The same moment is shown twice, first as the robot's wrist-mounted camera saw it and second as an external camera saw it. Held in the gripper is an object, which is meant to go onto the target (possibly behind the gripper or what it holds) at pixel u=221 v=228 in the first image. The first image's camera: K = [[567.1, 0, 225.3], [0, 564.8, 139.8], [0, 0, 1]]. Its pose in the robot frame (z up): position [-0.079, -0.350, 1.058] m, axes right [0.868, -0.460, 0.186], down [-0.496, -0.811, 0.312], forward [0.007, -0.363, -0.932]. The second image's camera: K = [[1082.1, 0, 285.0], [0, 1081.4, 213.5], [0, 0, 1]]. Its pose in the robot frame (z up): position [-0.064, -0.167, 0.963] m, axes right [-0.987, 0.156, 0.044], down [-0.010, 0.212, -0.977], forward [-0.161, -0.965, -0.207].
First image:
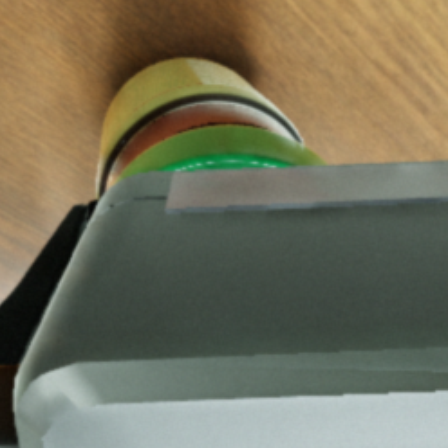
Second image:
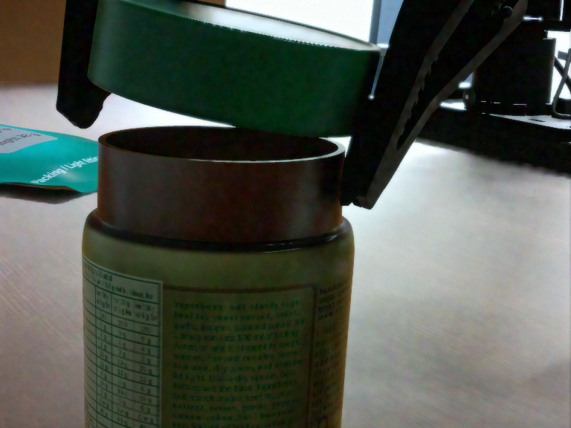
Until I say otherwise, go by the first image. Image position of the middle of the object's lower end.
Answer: (228, 250)
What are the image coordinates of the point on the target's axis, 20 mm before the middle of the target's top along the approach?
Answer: (236, 267)
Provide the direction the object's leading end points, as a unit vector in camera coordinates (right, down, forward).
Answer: [-0.02, -0.34, 0.94]
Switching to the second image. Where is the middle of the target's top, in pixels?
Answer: (222, 141)
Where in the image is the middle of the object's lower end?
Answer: (226, 101)
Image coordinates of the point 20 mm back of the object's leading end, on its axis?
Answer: (242, 18)
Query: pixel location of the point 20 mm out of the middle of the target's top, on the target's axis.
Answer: (225, 57)
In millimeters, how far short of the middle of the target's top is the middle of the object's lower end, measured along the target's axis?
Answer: 9.6 mm
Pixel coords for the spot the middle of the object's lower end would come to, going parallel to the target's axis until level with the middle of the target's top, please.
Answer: (224, 141)
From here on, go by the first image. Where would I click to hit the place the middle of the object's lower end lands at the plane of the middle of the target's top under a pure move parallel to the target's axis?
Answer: (221, 232)
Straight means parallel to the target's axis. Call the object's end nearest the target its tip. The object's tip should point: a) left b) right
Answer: a
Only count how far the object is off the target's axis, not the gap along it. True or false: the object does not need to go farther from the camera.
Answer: True
